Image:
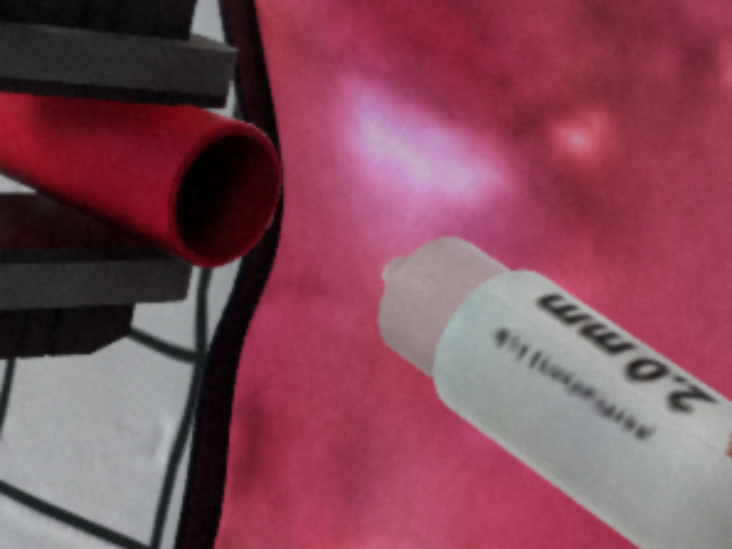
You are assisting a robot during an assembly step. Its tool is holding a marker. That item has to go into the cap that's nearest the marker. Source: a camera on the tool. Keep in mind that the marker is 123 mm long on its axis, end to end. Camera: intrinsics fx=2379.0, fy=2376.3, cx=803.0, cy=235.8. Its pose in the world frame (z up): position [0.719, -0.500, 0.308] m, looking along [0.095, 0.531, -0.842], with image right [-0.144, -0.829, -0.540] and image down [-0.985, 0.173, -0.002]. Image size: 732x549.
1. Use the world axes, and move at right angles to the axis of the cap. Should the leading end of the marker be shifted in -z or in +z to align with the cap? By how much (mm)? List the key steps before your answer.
Move down in the image ≈ -0.5 mm, along [-0.87, 0.42, 0.26]
Move away from the camera ≈ 9.3 mm, along [-0.23, 0.12, -0.97]
z: -0.5 × 0.26 + 9.3 × -0.97 = -9.2 mm
Final answer: 9.2 mm -z
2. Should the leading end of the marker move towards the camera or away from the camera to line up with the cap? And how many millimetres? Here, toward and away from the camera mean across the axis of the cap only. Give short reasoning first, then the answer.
Leading end at [390, 267], cap at [226, 197]
Gap along the axis ≈ 32.6 mm
Pushed straight in, it lands at [165, 178]
Its miss has a component of 63.7 px towards the camera
Scale that way ≈ 6.86 px/mm
Offset = 63.7 / 6.86 = 9.3 mm
Final answer: 9.3 mm away
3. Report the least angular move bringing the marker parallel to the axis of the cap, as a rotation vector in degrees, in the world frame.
[3, -2, 10]
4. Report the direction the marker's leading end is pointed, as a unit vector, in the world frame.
[0.59, 0.81, -0.06]
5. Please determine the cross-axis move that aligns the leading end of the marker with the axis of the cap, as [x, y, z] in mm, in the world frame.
[-1.7, 0.9, -9.1]
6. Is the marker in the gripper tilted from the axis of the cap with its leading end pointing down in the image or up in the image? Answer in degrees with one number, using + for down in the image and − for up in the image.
-10
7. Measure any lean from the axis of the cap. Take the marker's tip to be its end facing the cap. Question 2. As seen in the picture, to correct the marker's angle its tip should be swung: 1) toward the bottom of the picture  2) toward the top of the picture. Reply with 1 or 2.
1
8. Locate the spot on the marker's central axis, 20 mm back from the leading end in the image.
[526, 362]
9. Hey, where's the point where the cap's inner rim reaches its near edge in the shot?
[182, 179]
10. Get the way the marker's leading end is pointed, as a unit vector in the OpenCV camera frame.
[-0.72, -0.44, 0.53]
